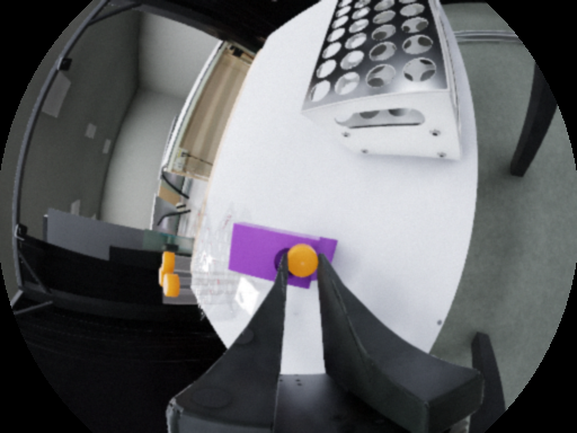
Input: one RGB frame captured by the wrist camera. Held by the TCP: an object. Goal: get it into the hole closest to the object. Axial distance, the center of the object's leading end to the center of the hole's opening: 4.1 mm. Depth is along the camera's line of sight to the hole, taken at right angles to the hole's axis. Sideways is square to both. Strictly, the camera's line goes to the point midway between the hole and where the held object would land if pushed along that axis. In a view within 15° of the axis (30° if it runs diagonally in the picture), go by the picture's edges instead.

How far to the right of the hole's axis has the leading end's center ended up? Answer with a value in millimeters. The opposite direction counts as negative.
6.0
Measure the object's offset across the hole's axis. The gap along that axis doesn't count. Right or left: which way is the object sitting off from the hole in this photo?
right
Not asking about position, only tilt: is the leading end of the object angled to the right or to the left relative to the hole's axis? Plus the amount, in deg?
left, 10°
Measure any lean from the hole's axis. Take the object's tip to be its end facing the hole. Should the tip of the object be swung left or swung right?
It should be swung right.
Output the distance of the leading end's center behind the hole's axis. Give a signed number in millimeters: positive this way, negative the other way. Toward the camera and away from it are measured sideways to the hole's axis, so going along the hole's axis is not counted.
-8.8
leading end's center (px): [301, 258]
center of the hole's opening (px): [289, 263]
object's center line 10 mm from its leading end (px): [302, 262]
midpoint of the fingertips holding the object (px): [303, 251]
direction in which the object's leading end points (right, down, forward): [0.01, -0.12, 0.99]
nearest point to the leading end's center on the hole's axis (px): [288, 264]
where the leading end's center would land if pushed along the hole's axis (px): [302, 256]
